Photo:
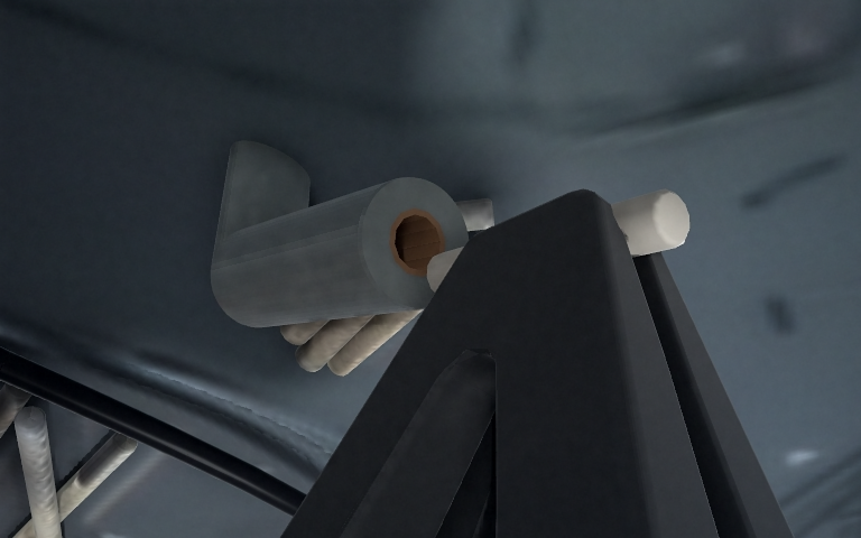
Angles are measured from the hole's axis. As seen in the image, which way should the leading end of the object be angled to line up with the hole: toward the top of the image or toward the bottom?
top
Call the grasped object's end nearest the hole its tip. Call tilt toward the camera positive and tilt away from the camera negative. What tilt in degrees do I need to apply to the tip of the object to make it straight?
-3.0°
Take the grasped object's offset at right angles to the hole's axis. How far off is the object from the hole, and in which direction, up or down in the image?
3.8 mm down
